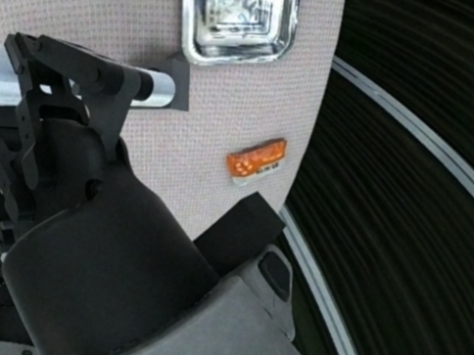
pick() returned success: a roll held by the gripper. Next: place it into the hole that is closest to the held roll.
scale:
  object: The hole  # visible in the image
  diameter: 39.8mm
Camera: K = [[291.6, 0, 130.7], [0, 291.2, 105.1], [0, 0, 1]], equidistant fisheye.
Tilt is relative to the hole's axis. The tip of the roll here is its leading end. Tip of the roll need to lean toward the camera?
Yes
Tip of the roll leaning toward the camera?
No
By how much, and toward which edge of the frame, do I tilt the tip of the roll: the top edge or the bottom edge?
4° toward the bottom edge
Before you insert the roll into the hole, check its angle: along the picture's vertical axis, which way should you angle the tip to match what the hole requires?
Down
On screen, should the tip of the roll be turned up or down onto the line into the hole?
down
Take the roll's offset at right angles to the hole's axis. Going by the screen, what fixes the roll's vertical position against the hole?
Bring it higher
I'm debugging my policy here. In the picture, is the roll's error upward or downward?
Downward
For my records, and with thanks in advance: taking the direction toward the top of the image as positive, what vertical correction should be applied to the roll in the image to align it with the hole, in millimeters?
+4.3 mm
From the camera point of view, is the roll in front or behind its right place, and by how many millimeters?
In front, 24.9 mm
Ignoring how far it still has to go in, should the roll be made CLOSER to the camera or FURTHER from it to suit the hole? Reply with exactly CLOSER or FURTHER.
FURTHER
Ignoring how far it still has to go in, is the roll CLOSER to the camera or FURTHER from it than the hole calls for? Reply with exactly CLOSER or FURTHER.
CLOSER
